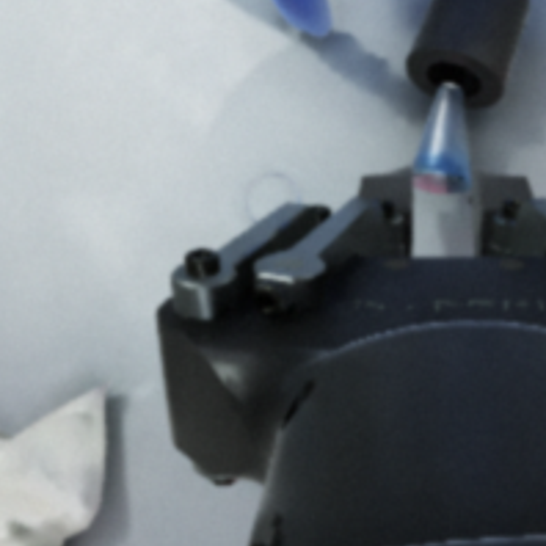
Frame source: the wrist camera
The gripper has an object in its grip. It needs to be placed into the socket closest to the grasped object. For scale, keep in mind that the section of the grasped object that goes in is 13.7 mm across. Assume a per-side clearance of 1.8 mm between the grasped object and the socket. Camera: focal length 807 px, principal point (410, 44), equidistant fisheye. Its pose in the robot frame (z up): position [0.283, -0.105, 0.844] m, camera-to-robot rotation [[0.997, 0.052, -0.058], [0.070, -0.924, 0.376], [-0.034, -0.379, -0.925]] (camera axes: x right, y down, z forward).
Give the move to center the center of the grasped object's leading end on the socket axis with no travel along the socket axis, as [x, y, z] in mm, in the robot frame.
[0.3, -0.1, 0.1]
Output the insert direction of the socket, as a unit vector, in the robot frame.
[0.24, 0.95, -0.22]
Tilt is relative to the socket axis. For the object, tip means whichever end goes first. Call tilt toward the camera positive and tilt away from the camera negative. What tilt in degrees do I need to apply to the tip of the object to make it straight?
-5.8°
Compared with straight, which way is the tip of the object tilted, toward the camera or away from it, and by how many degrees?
Toward the camera, 5.8°
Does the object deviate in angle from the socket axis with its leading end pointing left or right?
left
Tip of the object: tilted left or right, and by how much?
Left by 12.3°
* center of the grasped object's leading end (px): (451, 84)
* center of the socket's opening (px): (453, 79)
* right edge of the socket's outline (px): (481, 89)
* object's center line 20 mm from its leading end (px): (443, 148)
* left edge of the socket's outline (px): (426, 69)
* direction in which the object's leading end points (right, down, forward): [0.12, -0.88, 0.46]
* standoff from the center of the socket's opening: 1.7 mm
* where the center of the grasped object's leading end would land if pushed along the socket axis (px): (452, 79)
